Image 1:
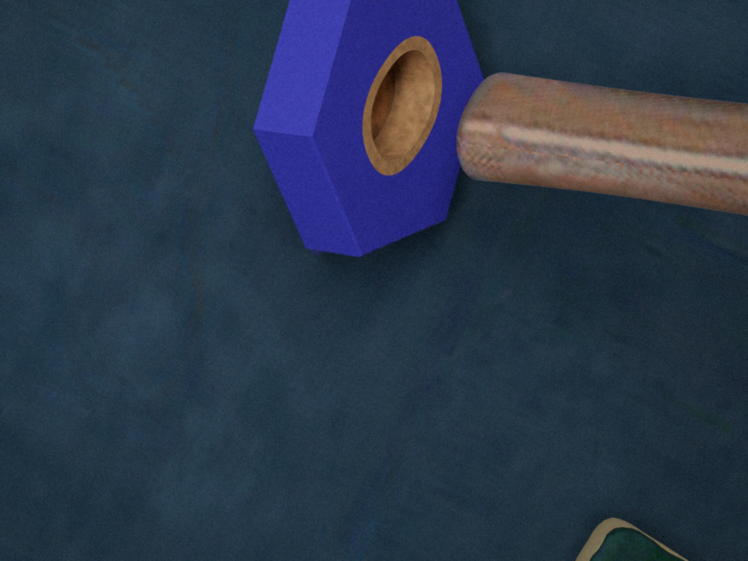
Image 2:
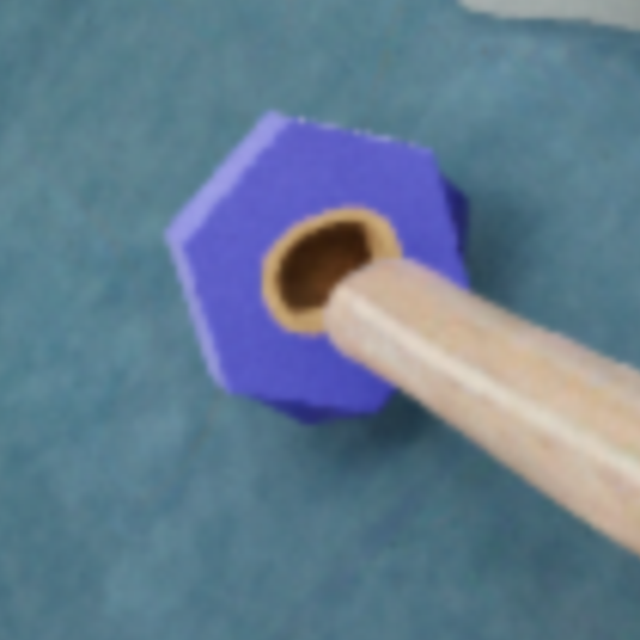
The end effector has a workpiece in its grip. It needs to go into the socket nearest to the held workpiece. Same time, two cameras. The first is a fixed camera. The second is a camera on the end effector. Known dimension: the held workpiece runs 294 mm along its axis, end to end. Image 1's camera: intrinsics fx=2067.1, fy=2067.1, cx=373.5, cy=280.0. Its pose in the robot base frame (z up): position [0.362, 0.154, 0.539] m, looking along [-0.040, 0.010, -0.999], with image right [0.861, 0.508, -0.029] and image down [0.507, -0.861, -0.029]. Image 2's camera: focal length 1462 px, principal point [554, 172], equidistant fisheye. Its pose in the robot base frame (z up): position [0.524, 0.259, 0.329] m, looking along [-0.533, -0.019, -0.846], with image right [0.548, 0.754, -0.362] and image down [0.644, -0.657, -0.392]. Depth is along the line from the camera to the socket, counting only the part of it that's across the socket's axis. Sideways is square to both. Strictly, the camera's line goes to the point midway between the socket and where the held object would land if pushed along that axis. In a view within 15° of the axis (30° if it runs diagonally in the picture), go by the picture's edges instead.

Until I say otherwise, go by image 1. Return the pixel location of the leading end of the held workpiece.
[482, 125]
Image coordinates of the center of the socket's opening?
[403, 105]
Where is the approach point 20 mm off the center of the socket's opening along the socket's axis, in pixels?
[475, 114]
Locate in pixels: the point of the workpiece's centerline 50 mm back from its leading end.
[675, 150]
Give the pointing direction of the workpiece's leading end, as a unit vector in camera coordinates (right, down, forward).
[-0.83, -0.15, 0.54]
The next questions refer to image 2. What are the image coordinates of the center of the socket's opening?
[333, 271]
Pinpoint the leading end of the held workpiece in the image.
[378, 306]
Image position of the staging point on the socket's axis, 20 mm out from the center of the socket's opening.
[363, 288]
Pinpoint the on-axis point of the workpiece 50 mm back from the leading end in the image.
[471, 363]
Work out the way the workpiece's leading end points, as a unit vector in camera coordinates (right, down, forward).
[-0.47, -0.14, 0.87]
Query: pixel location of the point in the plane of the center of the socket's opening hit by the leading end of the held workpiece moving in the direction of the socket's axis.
[348, 290]
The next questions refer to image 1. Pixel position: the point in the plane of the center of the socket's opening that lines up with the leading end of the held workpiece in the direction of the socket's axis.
[414, 117]
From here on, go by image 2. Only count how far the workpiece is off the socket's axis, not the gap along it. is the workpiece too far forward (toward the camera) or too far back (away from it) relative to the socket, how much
too far back, 5.9 mm
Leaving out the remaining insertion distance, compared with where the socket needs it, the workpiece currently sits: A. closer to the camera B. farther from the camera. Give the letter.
B
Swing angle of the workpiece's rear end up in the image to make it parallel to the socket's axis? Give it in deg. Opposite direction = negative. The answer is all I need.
0.6
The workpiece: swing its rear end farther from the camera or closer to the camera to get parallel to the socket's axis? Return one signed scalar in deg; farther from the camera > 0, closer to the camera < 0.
0.1
